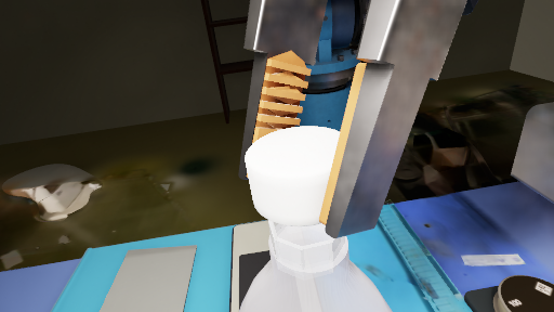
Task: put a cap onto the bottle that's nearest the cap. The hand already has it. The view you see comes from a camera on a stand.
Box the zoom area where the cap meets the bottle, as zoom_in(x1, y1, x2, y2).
zoom_in(190, 80, 410, 300)
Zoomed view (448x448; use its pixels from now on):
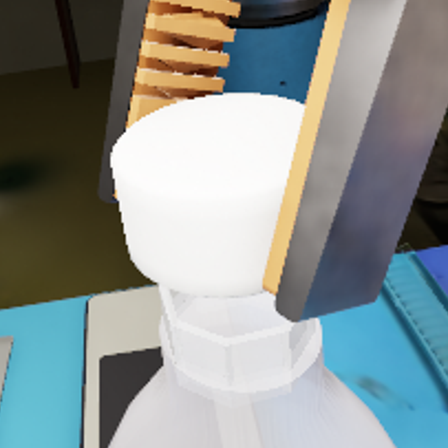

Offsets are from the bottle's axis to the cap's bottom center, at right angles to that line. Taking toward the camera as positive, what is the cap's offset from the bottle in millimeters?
2.8 mm

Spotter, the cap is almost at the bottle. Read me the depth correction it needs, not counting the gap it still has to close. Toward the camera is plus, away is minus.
-2.8 mm

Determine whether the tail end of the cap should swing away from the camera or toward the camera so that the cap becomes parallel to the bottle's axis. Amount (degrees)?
0°

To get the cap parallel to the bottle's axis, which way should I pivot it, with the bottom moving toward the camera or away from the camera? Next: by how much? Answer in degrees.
0°

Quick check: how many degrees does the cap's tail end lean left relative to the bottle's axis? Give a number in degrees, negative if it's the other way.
+1

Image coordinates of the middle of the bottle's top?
(235, 288)

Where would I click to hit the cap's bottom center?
(231, 233)

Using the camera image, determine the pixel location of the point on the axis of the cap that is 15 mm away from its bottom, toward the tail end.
(221, 142)

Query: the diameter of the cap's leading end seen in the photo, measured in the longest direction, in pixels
209 px

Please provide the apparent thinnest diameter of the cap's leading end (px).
121 px

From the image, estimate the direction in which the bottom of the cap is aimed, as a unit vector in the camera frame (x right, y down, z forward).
[0.13, 0.88, 0.46]

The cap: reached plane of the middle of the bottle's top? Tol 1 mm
No

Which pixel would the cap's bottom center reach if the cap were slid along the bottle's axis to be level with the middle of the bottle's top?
(237, 300)

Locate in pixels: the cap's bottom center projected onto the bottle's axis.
(229, 223)

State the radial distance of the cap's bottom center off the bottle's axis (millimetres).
2.8 mm
